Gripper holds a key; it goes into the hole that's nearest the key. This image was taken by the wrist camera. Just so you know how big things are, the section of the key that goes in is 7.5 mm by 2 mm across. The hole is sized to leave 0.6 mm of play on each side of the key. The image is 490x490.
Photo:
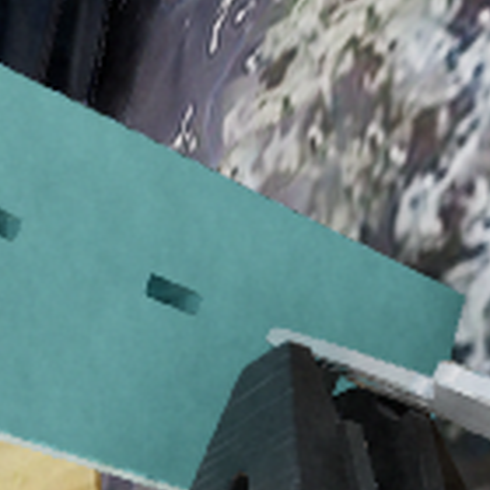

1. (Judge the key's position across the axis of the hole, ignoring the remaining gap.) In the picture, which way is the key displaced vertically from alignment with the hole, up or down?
Down

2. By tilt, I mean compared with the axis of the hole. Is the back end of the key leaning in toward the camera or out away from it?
toward

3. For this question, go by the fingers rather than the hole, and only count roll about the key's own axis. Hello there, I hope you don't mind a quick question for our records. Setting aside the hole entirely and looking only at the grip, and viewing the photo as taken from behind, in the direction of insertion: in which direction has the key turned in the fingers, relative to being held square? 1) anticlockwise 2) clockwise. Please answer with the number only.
2

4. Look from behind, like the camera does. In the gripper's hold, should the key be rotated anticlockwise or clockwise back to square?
It should be rotated anticlockwise by 11 degrees.

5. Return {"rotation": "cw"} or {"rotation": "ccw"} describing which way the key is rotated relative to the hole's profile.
{"rotation": "cw"}

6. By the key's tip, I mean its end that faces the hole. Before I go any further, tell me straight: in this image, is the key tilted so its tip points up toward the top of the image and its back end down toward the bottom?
Yes

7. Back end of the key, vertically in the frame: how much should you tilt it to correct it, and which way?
9°, up

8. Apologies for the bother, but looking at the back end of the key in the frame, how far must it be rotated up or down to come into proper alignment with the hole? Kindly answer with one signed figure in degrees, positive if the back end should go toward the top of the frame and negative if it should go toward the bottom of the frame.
+9°
